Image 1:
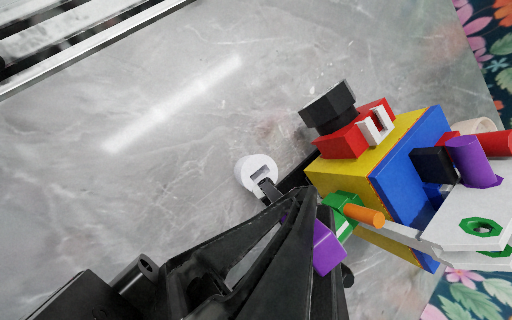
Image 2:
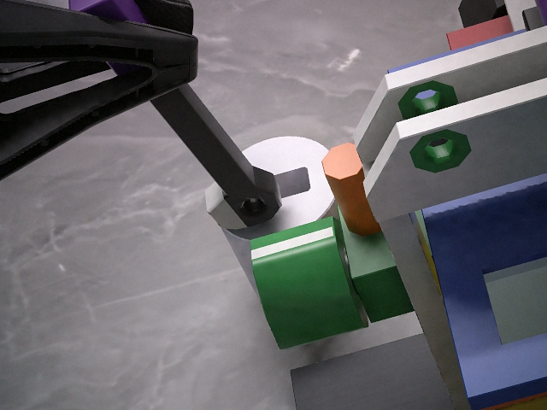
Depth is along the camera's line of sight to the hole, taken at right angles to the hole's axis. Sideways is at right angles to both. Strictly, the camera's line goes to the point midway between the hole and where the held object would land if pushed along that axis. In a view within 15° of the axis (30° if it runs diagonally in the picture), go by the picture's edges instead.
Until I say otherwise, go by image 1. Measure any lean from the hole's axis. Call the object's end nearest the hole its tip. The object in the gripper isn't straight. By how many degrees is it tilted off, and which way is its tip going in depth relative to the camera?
5.1°, tip away from the camera
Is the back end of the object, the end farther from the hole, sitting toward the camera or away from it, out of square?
Toward the camera
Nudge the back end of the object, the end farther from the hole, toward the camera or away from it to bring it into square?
Away from it
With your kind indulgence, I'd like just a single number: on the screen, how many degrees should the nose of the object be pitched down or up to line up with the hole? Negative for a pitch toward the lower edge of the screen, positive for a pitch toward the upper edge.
-7.5°
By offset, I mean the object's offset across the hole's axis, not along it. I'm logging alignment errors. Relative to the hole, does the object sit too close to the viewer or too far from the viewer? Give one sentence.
It sits too far from the viewer.
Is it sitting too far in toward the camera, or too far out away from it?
Too far out away from it
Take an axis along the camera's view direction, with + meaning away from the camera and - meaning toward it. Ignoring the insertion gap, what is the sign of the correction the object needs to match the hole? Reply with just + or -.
-
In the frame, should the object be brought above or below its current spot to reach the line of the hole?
Above
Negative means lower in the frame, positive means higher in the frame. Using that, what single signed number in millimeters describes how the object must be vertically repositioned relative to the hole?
+11 mm
